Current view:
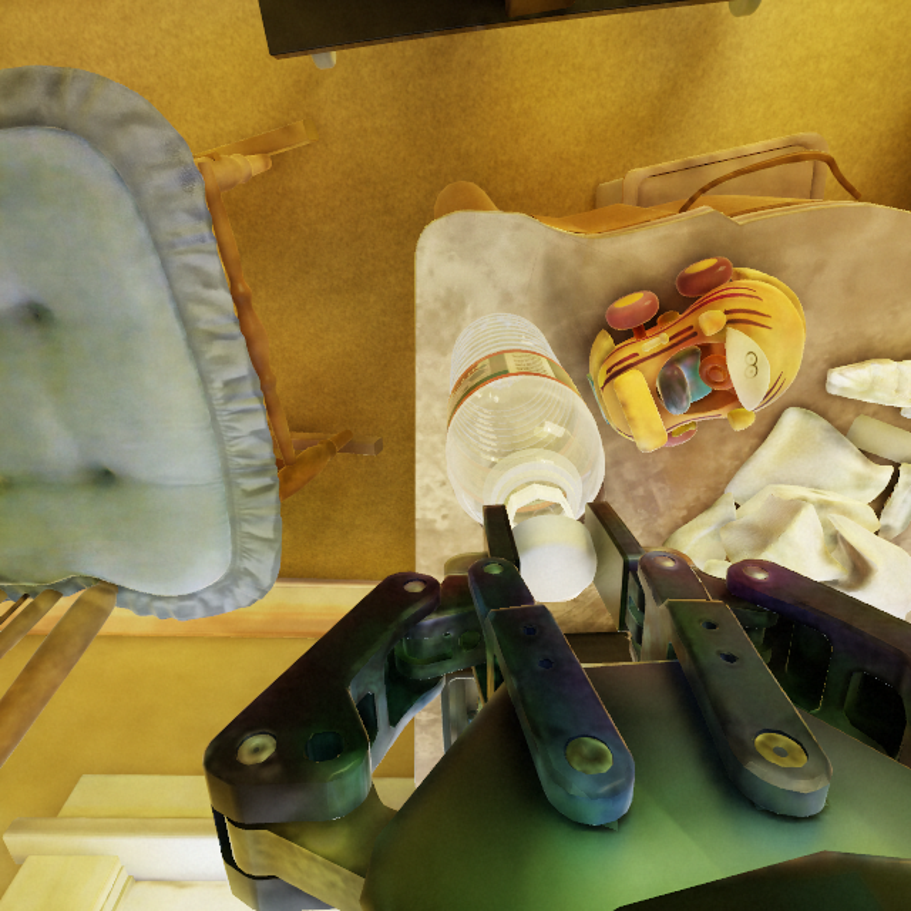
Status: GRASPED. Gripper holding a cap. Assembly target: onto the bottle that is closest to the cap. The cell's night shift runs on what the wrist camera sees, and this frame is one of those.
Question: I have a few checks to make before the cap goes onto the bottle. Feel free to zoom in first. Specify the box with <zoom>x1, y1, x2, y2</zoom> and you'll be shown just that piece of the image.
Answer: <zoom>470, 450, 640, 620</zoom>
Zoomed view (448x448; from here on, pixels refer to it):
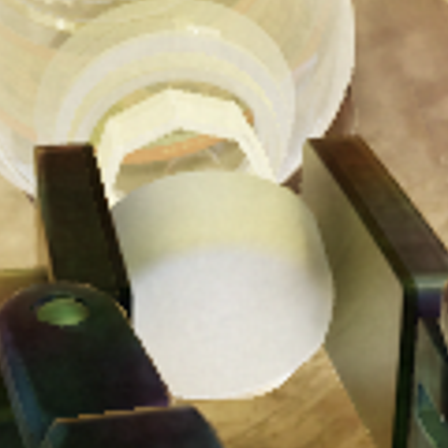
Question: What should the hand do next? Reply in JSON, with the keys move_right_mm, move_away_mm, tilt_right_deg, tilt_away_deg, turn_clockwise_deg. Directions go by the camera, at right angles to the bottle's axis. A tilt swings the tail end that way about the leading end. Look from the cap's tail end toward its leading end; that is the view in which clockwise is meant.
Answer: {"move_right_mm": 0.0, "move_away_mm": 0.1, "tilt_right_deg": 2, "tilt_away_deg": -10, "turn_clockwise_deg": 0}
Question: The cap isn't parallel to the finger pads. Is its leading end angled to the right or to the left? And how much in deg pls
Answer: Right, 0.8 degrees
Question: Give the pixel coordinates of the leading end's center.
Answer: (200, 255)
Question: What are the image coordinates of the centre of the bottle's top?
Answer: (185, 195)
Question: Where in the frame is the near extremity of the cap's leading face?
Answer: (178, 171)
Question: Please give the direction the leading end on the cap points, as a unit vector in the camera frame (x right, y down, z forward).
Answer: [-0.02, -0.60, 0.80]
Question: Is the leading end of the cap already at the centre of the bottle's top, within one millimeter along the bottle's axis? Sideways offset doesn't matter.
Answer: No
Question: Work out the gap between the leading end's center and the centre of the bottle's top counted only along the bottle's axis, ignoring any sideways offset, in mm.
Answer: 13.0 mm
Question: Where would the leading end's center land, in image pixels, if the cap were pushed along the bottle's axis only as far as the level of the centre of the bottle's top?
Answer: (184, 194)
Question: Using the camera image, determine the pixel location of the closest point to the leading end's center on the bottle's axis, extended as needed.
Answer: (200, 256)
